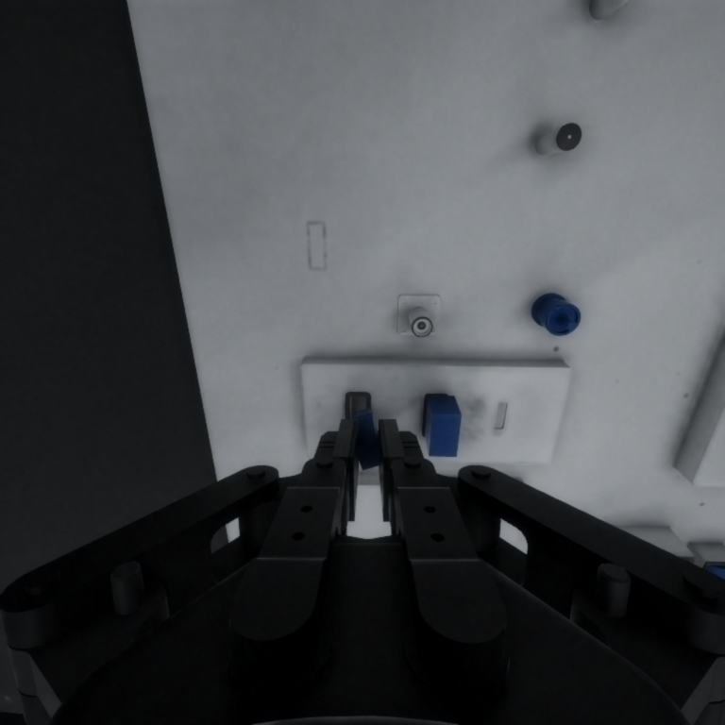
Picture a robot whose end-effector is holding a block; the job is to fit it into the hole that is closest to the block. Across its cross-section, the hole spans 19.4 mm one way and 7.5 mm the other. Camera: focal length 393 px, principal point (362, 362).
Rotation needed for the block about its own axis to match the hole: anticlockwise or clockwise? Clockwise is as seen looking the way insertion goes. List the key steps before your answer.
Across its leading end, its midline runs from (361, 430) to (375, 425)
Matched to the hole, that would run from (361, 427) to (376, 428)
So it's rolled about 19° anticlockwise
=> clockwise
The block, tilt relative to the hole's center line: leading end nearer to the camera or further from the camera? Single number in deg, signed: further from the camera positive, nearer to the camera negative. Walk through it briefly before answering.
Leading end at (368, 428)
20 mm back along its center line: (368, 448)
If it were straight, that would be at (367, 456)
The difference has a component of 7.6 px nearer to the camera
At about 2.1 px/mm, that's 7.6 / 2.1 = 3.6 mm
Its tail end leans asin(3.6 / 20) = 10° that way, so its leading end points further from the camera
=> 10
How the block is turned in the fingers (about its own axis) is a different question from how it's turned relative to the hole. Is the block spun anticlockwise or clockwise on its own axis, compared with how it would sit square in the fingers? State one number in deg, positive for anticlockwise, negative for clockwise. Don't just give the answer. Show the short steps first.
Across its leading end, its midline runs from (361, 430) to (375, 425)
Square in the fingers, that would run from (361, 428) to (376, 428)
So it's rolled about 18° anticlockwise
=> 18
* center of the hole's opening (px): (358, 414)
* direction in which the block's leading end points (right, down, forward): [0.01, -0.23, 0.97]
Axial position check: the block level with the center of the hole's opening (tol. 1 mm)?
no
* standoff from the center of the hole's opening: 7.4 mm
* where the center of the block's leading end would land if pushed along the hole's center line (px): (369, 419)
